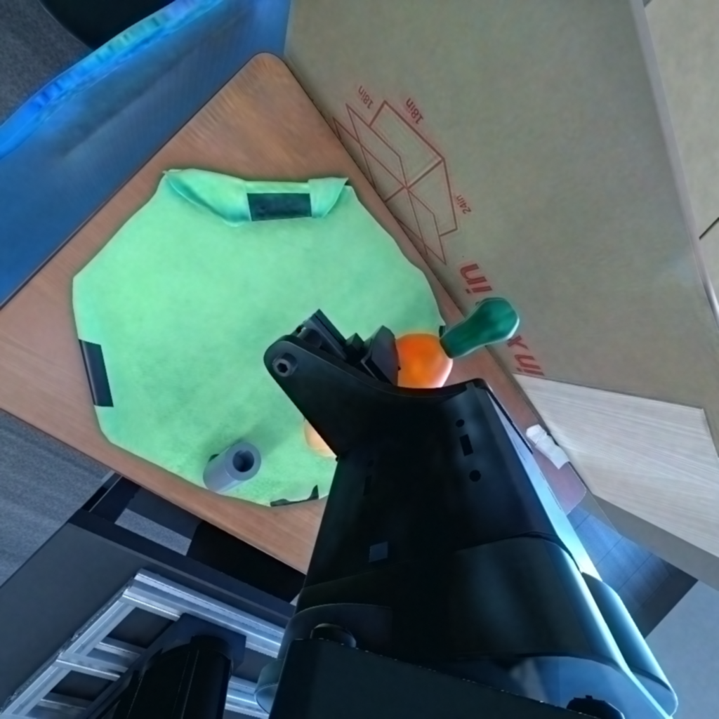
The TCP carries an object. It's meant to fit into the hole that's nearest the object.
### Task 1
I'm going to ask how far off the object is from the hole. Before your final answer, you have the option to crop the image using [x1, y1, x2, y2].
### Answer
[180, 390, 320, 530]
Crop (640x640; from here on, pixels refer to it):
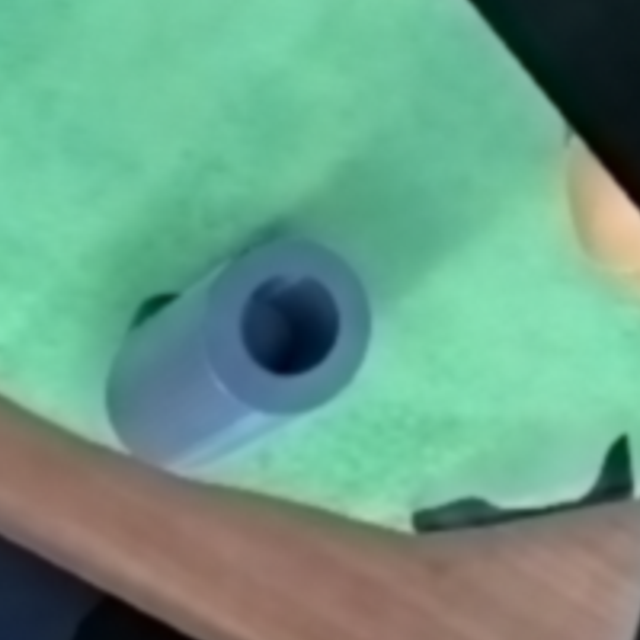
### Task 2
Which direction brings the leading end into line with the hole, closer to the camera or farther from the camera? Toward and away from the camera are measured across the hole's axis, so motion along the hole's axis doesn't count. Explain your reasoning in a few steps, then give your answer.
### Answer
Leading end at (596, 150), hole at (291, 323)
Gap along the axis ≈ 96.8 mm
Pushed straight in, it lands at (265, 347)
Its miss has a component of 33.9 px closer to the camera
Scale that way ≈ 5.73 px/mm
Offset = 33.9 / 5.73 = 5.9 mm
Final answer: farther
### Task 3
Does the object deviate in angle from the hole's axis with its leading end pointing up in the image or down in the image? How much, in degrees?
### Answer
0°
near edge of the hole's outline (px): (246, 350)
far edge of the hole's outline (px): (333, 298)
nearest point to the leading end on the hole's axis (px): (619, 124)
